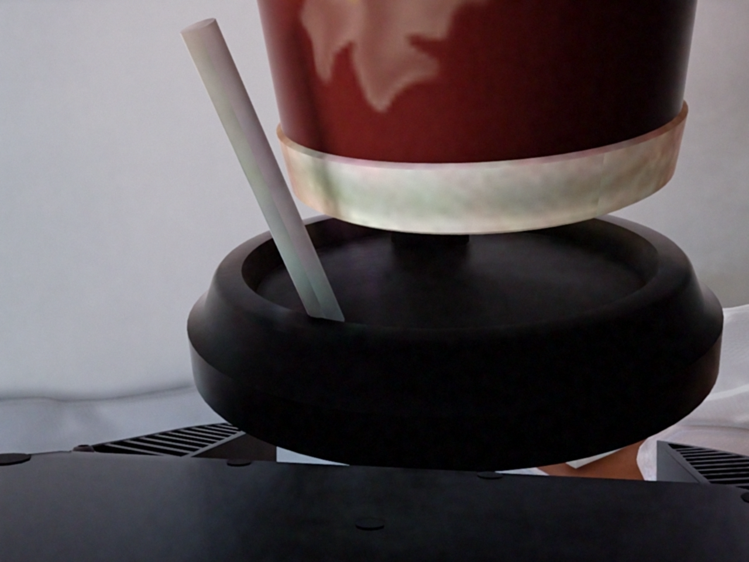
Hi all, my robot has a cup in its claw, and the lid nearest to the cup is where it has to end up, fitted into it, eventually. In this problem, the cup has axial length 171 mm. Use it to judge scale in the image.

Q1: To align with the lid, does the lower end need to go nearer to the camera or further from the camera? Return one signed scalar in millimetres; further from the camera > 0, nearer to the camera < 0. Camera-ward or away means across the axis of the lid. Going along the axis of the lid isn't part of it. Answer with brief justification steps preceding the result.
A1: Lower end at (476, 167), lid at (445, 254)
Gap along the axis ≈ 14.9 mm
Pushed straight in, it lands at (477, 250)
Its miss has a component of 3.3 px further from the camera
Scale that way ≈ 1.73 px/mm
Offset = 3.3 / 1.73 = 1.9 mm
So: -1.9

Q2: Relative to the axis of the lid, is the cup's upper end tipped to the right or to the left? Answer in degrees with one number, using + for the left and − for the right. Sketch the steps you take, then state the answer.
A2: Lower end at (476, 167)
20 mm back along its center line: (473, 47)
If it were straight, that would be at (475, 46)
The difference has a component of 2.4 px to the left
At about 6.23 px/mm, that's 2.4 / 6.23 = 0.4 mm
Its upper end leans asin(0.4 / 20) = 1° that way, so its lower end points to the right
So: 1

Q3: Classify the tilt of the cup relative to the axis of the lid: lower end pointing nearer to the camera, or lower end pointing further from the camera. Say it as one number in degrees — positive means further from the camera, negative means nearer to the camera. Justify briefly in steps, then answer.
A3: If it were straight, the cup would be seen about 78° from end-on
It's seen about 73° from end-on
Its upper end leans 78 - 73 = 5° nearer to the camera, so its lower end points further from the camera
So: 5
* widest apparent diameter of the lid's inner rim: 413 px
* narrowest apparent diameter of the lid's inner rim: 129 px
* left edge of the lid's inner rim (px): (249, 258)
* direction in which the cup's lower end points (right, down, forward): [0.08, 0.91, 0.42]
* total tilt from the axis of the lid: 5°
